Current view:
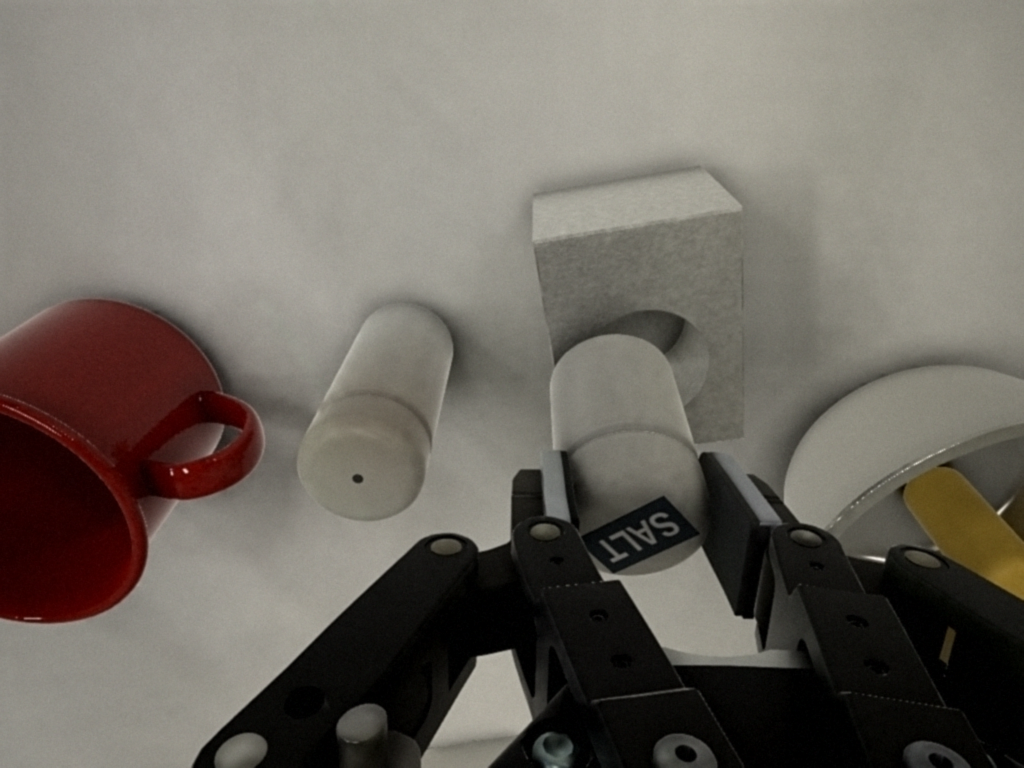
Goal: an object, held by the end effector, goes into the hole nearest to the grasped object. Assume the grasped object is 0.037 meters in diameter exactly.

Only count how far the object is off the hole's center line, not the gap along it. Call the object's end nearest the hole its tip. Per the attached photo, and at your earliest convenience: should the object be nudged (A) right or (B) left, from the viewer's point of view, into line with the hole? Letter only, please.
A

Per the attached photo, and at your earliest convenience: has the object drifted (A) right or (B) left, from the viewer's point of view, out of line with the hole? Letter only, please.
B

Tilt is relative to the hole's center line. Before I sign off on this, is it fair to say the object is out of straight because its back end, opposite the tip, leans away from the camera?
Yes
